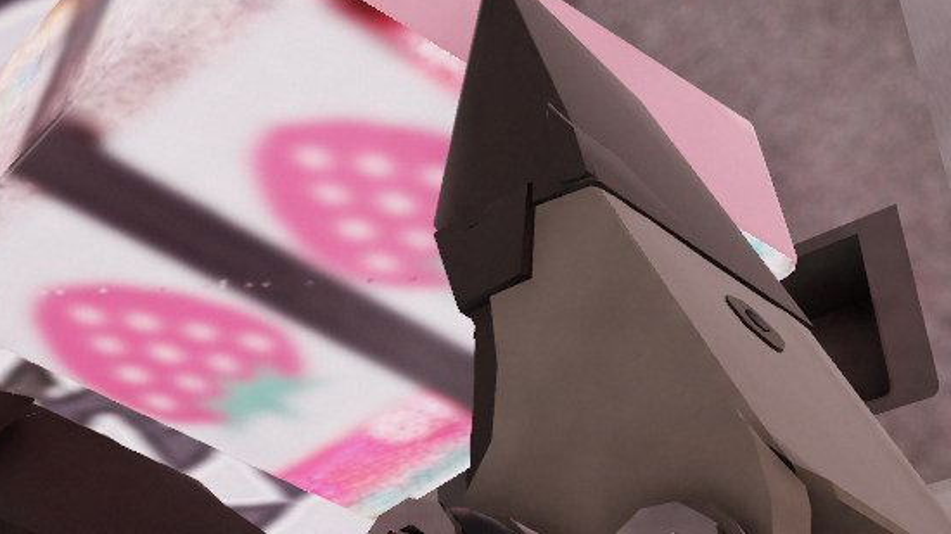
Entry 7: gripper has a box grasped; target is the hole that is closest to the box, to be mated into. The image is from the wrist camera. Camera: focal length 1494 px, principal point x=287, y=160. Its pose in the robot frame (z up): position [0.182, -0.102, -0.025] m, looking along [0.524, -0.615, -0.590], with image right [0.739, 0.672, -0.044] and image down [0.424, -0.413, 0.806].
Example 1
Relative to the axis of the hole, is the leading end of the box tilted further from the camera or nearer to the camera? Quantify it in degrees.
6 deg nearer
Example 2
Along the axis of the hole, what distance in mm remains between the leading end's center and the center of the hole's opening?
27 mm
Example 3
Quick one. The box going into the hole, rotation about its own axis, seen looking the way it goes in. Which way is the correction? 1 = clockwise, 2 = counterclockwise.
1
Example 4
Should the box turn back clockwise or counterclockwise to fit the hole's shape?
clockwise
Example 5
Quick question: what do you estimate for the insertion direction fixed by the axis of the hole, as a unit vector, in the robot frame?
[1.00, -0.04, 0.00]
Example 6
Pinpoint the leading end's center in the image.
x=558, y=338
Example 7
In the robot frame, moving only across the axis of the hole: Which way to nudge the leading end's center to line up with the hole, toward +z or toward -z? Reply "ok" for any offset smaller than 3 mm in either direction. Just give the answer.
-z
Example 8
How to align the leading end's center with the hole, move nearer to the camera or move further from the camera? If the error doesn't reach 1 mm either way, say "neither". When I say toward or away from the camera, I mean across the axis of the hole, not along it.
Further
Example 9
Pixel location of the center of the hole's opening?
x=650, y=391
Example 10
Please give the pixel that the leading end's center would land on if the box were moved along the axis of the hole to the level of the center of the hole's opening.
x=709, y=430
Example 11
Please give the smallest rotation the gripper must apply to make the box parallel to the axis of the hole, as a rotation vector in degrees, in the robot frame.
[0, 5, -4]
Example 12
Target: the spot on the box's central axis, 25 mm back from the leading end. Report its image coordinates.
x=377, y=220
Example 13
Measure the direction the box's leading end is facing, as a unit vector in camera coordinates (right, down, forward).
[0.75, 0.49, 0.45]
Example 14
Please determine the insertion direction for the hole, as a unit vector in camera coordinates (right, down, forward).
[0.71, 0.44, 0.55]
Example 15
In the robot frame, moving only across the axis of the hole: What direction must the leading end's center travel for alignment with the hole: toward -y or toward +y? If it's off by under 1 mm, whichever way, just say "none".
-y
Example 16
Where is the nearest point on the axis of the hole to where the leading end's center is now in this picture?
x=502, y=300
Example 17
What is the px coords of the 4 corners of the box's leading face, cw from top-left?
x=370, y=390, x=758, y=129, x=806, y=269, x=376, y=527
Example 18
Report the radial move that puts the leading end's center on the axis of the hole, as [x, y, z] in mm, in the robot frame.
[-0.3, -6.7, -7.0]
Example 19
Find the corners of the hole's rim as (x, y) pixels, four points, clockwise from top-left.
x=464, y=389, x=857, y=233, x=892, y=393, x=468, y=530
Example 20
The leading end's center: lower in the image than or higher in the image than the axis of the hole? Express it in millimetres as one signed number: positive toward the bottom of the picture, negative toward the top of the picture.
0
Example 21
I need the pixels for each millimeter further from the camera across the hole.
6.9
